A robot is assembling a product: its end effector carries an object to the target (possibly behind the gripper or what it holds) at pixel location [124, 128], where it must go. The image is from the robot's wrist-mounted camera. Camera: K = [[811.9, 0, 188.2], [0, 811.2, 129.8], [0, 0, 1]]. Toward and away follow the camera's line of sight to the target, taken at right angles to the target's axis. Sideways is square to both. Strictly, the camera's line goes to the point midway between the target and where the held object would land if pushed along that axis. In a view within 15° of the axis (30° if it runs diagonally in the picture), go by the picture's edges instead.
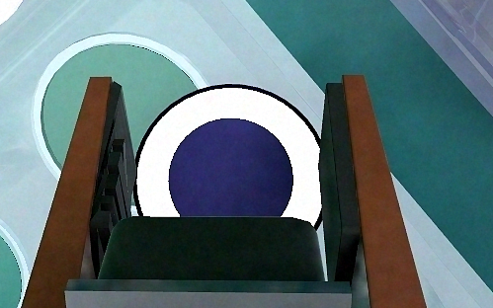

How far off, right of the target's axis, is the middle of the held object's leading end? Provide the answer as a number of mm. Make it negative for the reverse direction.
27.3

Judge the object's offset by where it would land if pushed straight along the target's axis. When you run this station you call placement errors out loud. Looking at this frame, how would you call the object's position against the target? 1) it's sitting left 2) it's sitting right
2

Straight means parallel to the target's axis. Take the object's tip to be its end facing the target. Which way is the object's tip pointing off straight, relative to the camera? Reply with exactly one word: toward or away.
away

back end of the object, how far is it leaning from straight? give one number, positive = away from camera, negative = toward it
-34°
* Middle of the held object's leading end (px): [230, 180]
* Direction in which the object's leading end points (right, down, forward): [0.07, 0.21, 0.97]
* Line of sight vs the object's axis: 9°
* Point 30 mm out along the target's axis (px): [89, 182]
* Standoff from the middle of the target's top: 14.8 mm
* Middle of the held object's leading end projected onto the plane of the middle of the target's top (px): [238, 153]
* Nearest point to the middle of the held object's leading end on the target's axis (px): [108, 153]
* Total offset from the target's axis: 28.1 mm
